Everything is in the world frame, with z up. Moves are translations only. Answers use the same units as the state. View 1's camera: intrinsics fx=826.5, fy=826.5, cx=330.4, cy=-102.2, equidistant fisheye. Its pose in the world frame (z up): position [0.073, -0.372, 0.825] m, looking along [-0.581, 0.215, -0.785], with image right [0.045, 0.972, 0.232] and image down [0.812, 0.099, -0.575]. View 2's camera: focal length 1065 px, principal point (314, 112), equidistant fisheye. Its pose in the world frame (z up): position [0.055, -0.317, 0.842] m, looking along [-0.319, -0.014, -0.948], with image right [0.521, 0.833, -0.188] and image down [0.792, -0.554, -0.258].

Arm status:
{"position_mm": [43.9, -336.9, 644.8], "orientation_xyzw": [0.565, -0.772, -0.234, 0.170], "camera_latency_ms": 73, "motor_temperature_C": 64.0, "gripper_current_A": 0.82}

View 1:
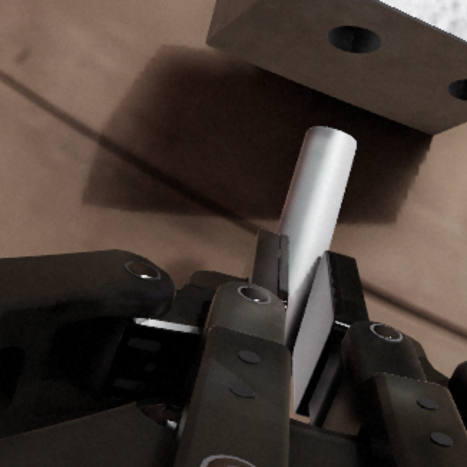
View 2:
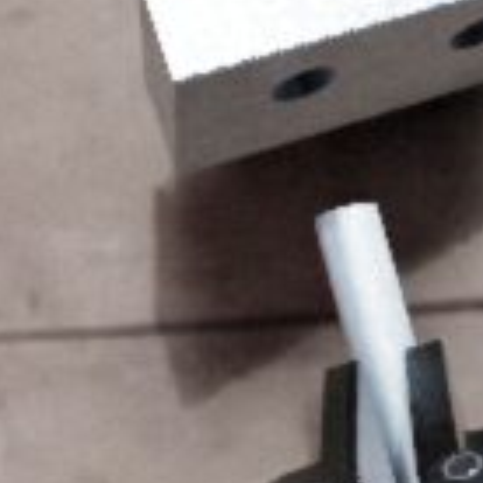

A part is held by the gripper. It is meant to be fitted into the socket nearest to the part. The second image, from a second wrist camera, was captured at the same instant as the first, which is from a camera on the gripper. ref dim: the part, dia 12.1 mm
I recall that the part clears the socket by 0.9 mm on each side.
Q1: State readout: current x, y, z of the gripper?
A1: [43.9, -336.9, 644.8]
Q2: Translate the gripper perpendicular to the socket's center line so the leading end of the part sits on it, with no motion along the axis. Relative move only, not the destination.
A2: [0.3, 1.6, 0.2]
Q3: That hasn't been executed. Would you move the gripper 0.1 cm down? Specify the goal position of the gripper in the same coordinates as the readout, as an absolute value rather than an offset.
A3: [43.9, -336.9, 643.8]
